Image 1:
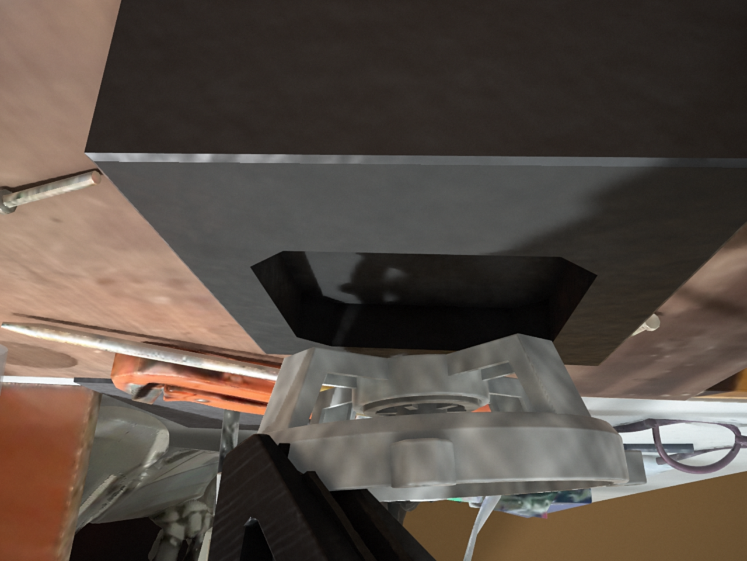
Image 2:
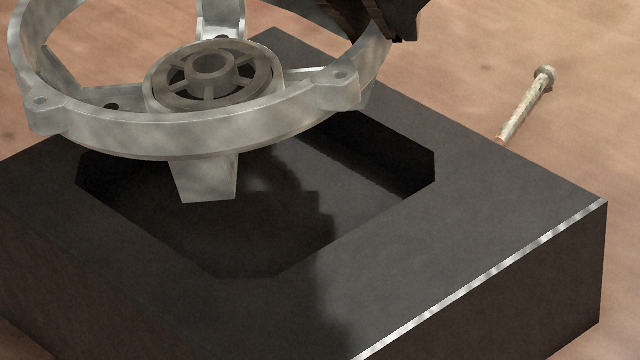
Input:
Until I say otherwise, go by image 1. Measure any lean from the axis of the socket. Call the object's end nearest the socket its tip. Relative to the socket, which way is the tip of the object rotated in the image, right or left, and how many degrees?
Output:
Left, 6 degrees
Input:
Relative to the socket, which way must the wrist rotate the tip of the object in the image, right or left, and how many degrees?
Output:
Right, 6 degrees
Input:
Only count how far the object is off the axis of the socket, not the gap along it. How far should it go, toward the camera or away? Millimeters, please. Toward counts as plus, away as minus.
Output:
+13 mm
